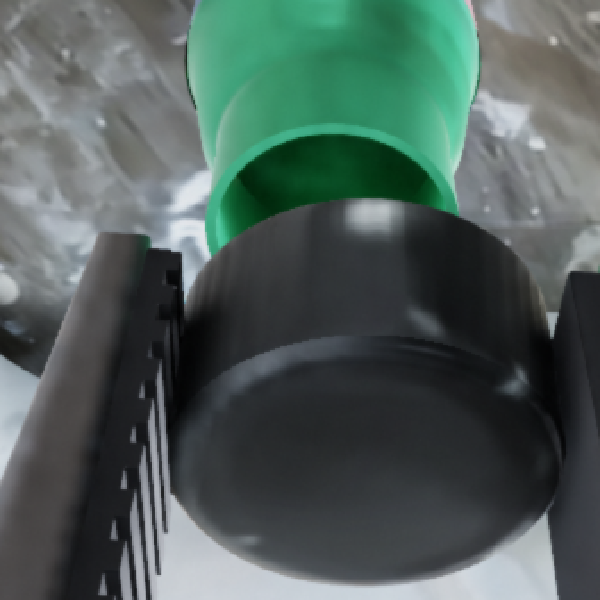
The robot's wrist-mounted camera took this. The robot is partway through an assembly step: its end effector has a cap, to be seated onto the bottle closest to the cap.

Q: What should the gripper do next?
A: Swing the cap's tail end 5° to the near side, pivoting on its leading end. Shift the cap 3.1 mm left. Then push it straight on.
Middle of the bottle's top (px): [332, 233]
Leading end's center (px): [364, 335]
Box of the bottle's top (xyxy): [204, 123, 460, 329]
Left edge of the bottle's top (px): [204, 235]
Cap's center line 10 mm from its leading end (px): [365, 415]
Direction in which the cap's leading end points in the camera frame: [0.00, -0.65, 0.76]
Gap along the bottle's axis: 17.2 mm
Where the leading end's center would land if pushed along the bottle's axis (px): [361, 231]
